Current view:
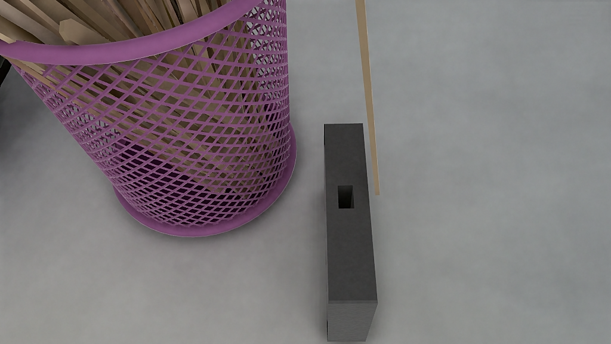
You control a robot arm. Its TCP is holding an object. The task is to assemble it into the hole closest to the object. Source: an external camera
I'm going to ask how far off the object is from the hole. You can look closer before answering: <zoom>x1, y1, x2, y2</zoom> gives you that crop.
<zoom>320, 110, 460, 250</zoom>
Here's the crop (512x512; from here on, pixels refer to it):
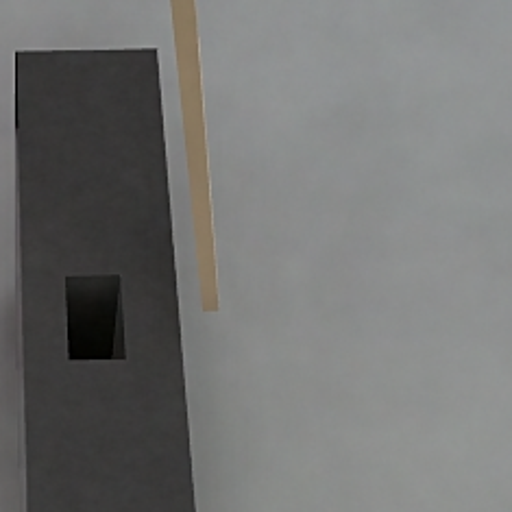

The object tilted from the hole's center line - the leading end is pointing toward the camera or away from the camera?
away

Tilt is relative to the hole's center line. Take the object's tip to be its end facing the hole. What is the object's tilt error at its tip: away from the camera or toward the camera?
The tip is off by 11° away from the camera.

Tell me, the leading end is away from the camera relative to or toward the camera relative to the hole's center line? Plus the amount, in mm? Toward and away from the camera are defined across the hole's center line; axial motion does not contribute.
away, 3 mm

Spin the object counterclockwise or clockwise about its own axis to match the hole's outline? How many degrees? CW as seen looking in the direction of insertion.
counterclockwise, 2°

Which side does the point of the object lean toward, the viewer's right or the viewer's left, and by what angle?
The viewer's right, 6°

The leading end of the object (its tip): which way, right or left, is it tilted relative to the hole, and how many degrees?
Right, 6°

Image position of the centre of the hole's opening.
(95, 317)

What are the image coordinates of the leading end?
(210, 290)

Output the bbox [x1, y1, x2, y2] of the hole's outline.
[65, 275, 125, 360]

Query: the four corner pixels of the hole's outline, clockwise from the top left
(65, 275), (120, 275), (125, 359), (68, 360)

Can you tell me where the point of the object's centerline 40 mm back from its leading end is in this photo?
(188, 53)

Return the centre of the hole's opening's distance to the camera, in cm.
14.0 cm

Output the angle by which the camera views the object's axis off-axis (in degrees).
21°

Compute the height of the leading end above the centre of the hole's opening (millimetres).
2 mm

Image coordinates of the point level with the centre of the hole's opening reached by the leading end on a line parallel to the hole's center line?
(207, 301)
